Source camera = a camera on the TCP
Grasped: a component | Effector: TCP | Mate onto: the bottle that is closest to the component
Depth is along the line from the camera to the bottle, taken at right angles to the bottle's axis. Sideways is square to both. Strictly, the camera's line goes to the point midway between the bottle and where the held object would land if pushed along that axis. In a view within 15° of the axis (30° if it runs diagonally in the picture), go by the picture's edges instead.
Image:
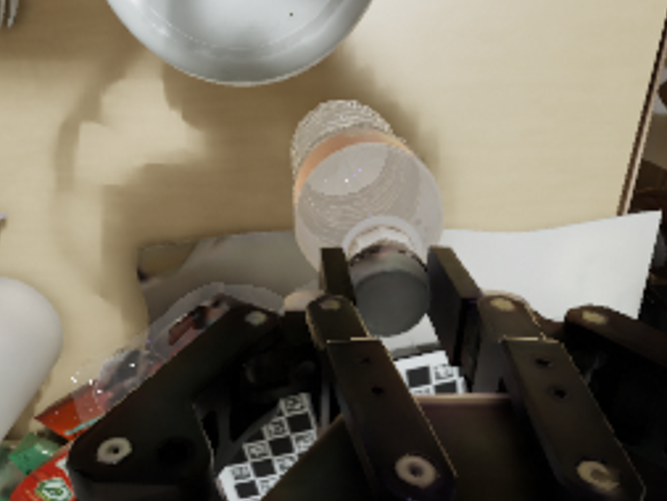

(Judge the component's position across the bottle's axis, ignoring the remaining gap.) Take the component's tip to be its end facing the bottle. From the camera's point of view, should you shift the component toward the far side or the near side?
The far side
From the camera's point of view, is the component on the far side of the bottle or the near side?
The near side
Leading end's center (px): (382, 285)
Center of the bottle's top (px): (384, 265)
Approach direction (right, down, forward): [0.03, -0.42, 0.91]
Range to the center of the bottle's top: 19.3 cm
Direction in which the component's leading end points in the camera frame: [0.03, -0.49, 0.87]
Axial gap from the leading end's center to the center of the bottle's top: 18.8 mm
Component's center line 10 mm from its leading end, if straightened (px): (388, 299)
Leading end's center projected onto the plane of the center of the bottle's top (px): (374, 261)
